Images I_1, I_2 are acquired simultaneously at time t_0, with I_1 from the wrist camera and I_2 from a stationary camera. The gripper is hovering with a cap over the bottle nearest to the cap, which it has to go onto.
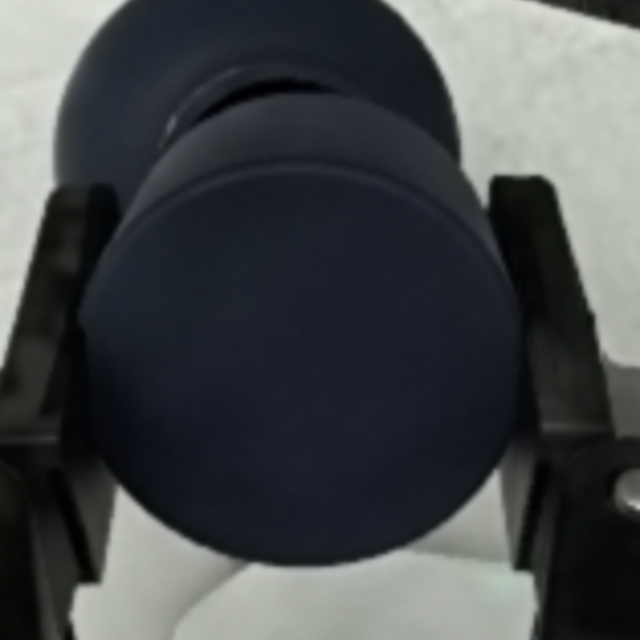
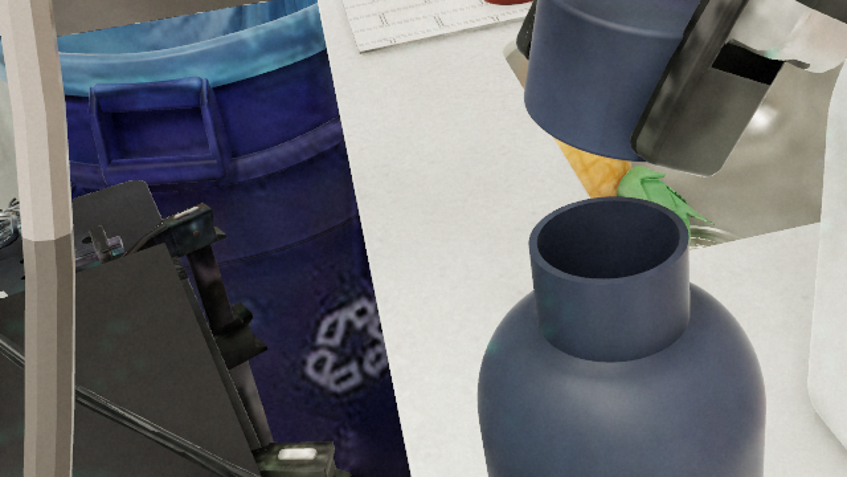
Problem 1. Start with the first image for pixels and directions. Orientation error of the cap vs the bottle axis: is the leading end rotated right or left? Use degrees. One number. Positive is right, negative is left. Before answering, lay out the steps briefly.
Leading end at [309, 273]
20 mm back along its center line: [303, 345]
If it were straight, that would be at [332, 310]
The difference has a component of 29.0 px left
At about 10.09 px/mm, that's 29.0 / 10.09 = 2.9 mm
Its rear end leans asin(2.9 / 20) = 8° that way, so its leading end points right
So: 8

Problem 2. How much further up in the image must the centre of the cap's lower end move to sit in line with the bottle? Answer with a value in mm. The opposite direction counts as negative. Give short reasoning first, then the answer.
Leading end at [309, 273], bottle at [286, 197]
Gap along the axis ≈ 30.6 mm
Pushed straight on, it lands at [284, 233]
Its miss has a component of 36.2 px down in the image
Scale that way ≈ 7.13 px/mm
Offset = 36.2 / 7.13 = 5.1 mm
So: 5.1

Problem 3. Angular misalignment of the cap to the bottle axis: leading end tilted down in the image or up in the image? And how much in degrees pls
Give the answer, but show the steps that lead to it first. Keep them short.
Leading end at [309, 273]
20 mm back along its center line: [303, 345]
If it were straight, that would be at [332, 310]
The difference has a component of 35.1 px down in the image
At about 9.89 px/mm, that's 35.1 / 9.89 = 3.5 mm
Its rear end leans asin(3.5 / 20) = 10° that way, so its leading end points up in the image
So: 10 degrees up
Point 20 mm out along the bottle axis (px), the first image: [301, 216]
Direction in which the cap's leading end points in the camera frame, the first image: [-0.01, -0.38, 0.93]
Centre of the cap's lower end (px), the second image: [621, 111]
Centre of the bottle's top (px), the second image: [607, 237]
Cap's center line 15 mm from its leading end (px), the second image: [634, 47]
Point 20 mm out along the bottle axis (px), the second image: [602, 161]
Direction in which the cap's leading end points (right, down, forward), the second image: [-0.07, 0.80, 0.59]
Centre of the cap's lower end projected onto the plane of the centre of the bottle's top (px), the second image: [627, 231]

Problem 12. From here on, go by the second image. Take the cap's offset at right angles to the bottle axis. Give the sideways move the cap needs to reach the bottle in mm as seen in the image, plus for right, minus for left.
-4.6 mm

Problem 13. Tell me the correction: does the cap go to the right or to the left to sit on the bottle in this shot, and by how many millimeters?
To the left, 4.6 millimeters
